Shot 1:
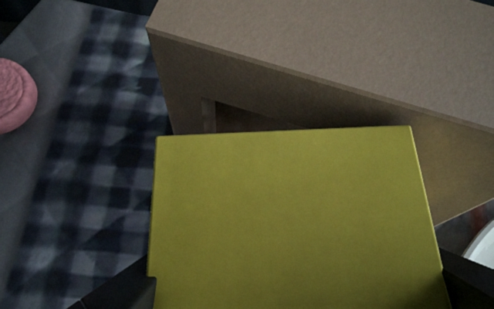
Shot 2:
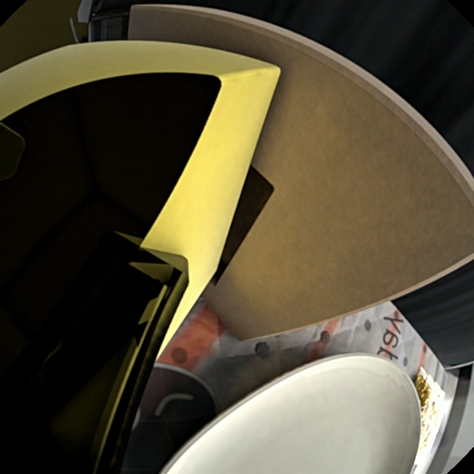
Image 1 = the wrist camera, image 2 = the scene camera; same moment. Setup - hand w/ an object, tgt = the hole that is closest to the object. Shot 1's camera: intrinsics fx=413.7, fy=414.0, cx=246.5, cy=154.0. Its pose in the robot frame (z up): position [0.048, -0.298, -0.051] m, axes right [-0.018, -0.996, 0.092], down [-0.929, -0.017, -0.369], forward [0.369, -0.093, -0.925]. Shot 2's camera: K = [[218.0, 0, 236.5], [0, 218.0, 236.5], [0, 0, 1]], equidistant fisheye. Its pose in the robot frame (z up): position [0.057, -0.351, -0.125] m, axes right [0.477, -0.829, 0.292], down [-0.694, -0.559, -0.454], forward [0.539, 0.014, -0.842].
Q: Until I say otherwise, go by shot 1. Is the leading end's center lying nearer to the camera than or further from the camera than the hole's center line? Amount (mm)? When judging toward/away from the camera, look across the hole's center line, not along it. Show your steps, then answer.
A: Shot 1: leading end at (277, 177), hole at (287, 166)
Shot 2: leading end at (138, 158), hole at (175, 190)
Let g be the gap along the axis, d the offset away from shot 1's camera, and s the offset to the right in shot 1
s ≈ -1.9 mm
In shot 1 it looks 3.9 mm out along the axis: 0.92 g + 0.38 d = 3.9
In shot 2 it looks -12.0 mm across the axis (down is positive): 0.6 d + 0.8 s = -12.0
Solving: g = 11.5 mm, d = -17.5 mm
=> Nearer, 17.5 mm
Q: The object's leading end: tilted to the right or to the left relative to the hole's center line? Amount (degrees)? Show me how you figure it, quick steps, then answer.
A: Leading end at (277, 177)
30 mm back along its center line: (285, 283)
If it were straight, that would be at (247, 278)
The difference has a component of 37.7 px to the right
At about 3.82 px/mm, that's 37.7 / 3.82 = 9.9 mm
Its back end leans asin(9.9 / 30) = 19° that way, so its leading end points to the left
=> Left, 19 degrees
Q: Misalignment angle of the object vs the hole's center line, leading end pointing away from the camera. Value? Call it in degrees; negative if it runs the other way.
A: 2
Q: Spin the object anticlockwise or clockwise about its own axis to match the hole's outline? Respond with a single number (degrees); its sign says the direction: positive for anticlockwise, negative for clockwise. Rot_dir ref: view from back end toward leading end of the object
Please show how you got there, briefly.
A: Across its leading end, its midline runs from (178, 181) to (377, 173)
Matched to the hole, that would run from (177, 178) to (375, 176)
So it's rolled about 5° anticlockwise
=> -5
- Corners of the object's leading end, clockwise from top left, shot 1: (154, 134), (411, 123), (356, 204), (193, 211)
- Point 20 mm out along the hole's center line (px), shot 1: (271, 221)
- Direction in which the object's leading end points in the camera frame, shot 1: [-0.03, -0.91, 0.42]
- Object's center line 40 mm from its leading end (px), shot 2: (14, 271)
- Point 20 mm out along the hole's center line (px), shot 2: (122, 217)
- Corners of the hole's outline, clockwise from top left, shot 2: (137, 73), (275, 187), (214, 287), (142, 192)
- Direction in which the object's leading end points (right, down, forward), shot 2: [0.45, -0.67, 0.59]
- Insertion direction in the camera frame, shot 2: [0.72, -0.48, 0.51]
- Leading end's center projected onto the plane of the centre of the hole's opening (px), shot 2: (175, 144)
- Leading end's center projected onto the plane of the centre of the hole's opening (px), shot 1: (288, 143)
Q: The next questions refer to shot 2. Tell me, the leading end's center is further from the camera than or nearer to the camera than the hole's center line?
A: Nearer
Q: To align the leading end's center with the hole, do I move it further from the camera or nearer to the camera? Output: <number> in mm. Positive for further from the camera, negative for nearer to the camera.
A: 11.6
